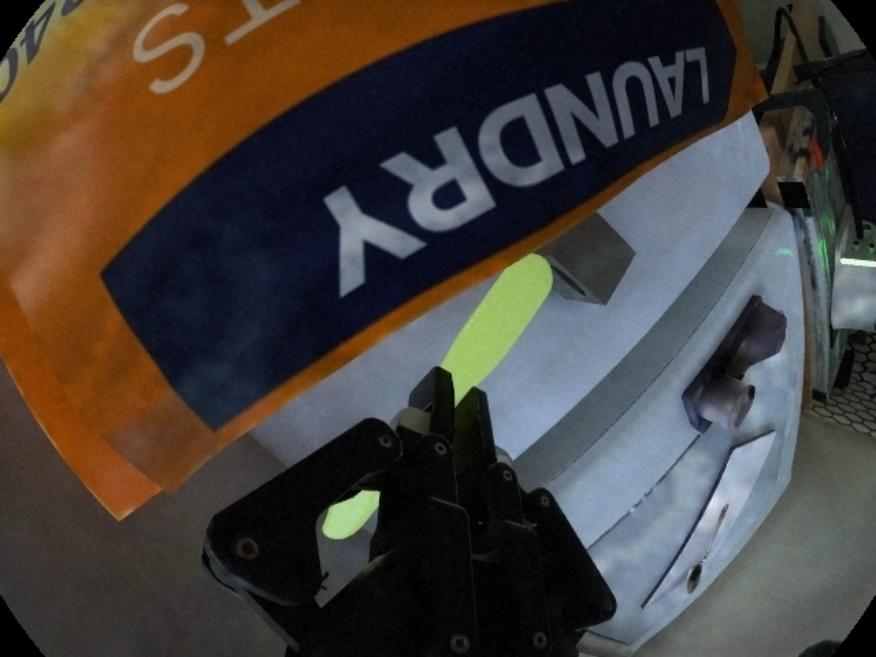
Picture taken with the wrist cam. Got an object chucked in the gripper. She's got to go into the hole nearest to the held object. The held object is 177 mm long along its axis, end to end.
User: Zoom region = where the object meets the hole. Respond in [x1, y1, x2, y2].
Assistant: [320, 160, 590, 430]
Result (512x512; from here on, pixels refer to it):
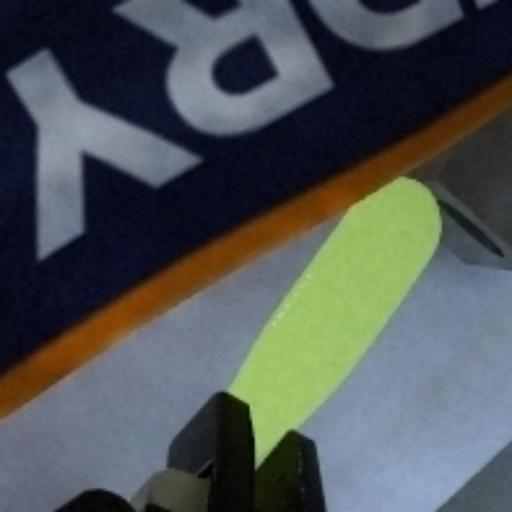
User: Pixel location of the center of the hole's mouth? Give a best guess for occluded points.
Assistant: (471, 229)
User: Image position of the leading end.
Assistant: (424, 186)
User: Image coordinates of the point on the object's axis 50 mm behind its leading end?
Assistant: (289, 367)
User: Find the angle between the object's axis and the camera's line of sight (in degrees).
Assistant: 77 degrees
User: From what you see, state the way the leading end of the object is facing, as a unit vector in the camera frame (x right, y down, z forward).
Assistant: [0.59, -0.80, -0.11]
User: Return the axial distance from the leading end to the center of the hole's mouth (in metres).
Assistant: 0.0024 m
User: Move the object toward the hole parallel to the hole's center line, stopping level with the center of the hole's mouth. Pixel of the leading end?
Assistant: (430, 178)
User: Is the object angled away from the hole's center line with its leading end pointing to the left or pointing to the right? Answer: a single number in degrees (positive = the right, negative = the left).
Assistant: +2
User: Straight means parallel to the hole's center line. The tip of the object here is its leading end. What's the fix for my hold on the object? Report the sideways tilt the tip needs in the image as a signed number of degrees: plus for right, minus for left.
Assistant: -2°
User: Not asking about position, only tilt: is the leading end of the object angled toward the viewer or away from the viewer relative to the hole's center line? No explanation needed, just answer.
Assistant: toward
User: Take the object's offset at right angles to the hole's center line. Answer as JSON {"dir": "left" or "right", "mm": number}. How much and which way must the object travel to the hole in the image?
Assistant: {"dir": "right", "mm": 14.4}
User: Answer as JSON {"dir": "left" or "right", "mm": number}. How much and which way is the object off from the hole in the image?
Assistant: {"dir": "left", "mm": 14.4}
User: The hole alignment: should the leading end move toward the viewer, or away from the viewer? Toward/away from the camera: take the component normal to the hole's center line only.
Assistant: away
